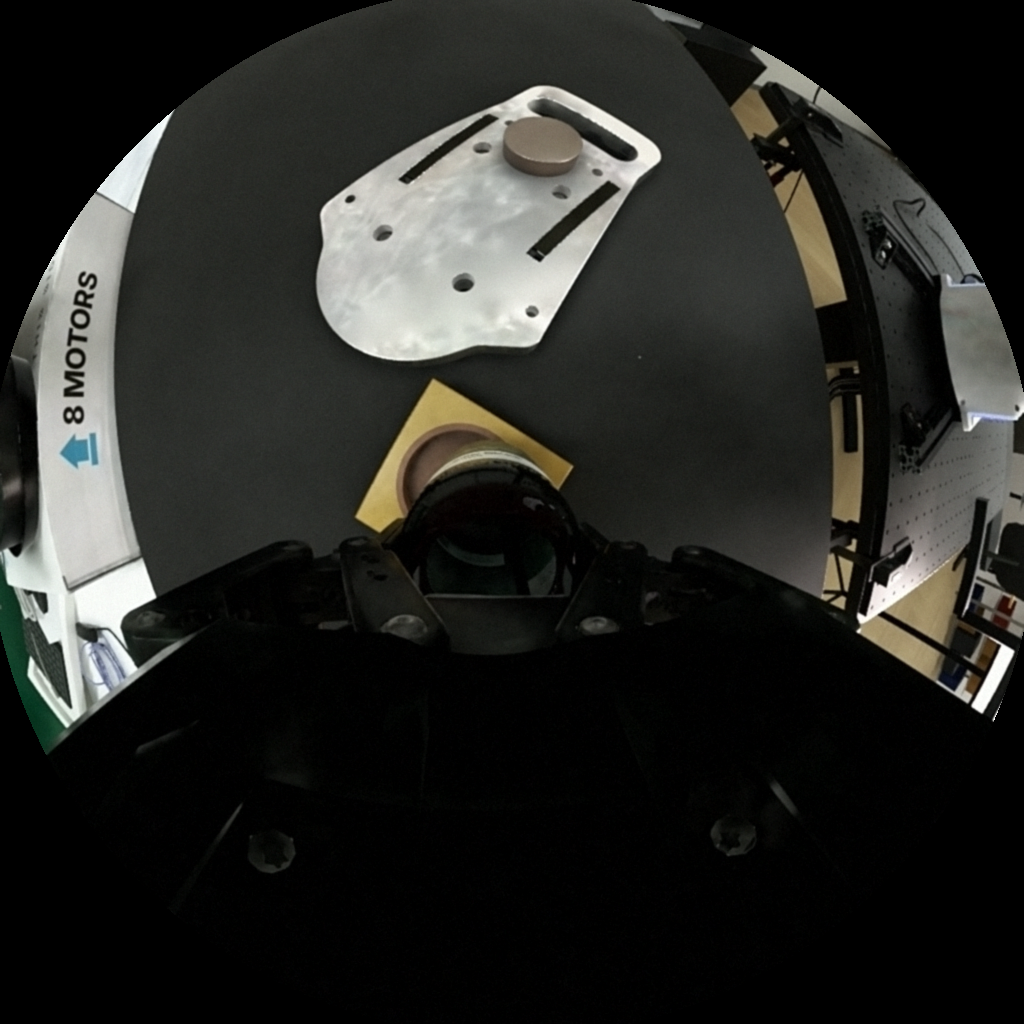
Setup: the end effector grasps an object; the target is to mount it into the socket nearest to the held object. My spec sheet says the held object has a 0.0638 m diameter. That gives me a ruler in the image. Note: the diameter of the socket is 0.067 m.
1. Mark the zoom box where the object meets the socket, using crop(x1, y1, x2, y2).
crop(320, 270, 650, 600)
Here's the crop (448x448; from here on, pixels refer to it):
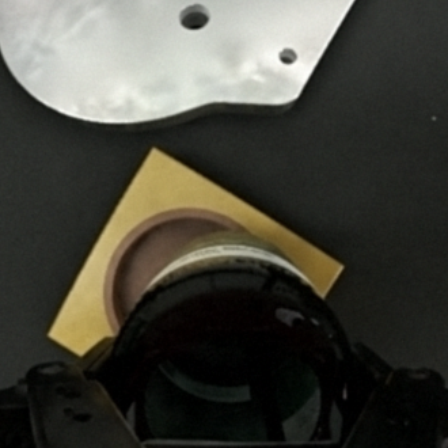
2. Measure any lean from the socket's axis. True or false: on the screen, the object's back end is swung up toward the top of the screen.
False
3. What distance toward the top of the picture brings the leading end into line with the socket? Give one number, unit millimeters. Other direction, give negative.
3.8
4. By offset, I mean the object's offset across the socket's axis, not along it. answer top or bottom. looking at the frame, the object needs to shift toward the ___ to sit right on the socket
top
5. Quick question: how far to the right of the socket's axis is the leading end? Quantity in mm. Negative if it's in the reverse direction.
17.1
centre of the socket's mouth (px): (188, 296)
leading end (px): (229, 306)
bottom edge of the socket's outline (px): (191, 371)
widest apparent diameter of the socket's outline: 155 px
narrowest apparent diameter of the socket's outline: 153 px
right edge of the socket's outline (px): (267, 295)
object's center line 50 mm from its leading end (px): (230, 343)
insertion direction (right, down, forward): [-0.07, -0.21, 0.98]
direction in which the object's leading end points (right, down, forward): [-0.07, -0.29, 0.96]
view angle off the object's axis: 14°
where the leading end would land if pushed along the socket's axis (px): (228, 304)
